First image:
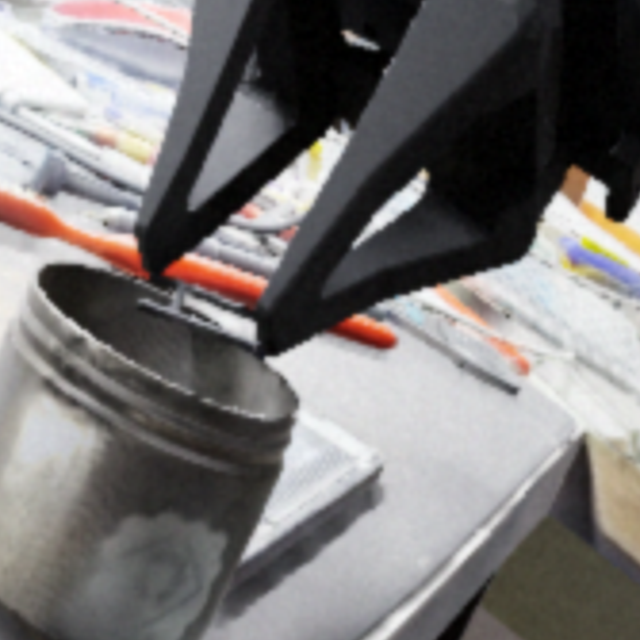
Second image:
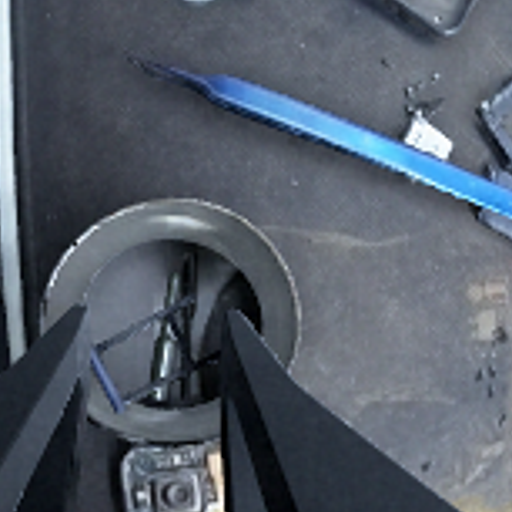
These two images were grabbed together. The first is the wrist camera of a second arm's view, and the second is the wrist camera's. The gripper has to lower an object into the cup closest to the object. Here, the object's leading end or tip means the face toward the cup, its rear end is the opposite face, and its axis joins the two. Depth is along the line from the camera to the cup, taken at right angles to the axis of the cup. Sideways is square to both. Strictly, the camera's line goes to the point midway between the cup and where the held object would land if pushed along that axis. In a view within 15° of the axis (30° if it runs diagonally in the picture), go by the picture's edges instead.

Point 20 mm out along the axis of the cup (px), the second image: [170, 323]
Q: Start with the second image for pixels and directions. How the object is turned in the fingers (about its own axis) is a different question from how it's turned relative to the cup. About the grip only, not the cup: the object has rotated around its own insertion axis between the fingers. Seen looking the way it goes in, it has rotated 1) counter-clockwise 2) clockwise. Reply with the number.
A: 1
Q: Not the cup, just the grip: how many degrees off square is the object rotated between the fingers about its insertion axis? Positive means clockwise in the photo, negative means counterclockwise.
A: -30°
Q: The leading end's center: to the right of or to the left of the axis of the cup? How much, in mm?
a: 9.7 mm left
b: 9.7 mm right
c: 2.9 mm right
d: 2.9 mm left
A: d
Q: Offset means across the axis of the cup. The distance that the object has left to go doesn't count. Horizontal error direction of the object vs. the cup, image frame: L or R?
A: L
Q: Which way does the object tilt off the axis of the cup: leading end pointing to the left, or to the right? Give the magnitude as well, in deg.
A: 0°
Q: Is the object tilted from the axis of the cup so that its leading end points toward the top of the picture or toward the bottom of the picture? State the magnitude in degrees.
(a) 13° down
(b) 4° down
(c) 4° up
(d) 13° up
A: a
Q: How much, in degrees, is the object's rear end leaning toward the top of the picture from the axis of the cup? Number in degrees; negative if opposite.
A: 13
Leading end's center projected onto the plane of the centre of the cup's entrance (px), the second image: [156, 352]
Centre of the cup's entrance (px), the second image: [169, 324]
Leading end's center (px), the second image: [155, 353]
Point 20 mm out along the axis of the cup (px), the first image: [203, 237]
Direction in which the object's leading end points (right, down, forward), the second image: [0.01, 0.47, 0.88]
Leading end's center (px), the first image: [203, 317]
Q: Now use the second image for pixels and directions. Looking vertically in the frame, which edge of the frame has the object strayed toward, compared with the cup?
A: The bottom edge
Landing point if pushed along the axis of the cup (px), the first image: [194, 341]
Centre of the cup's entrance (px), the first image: [168, 335]
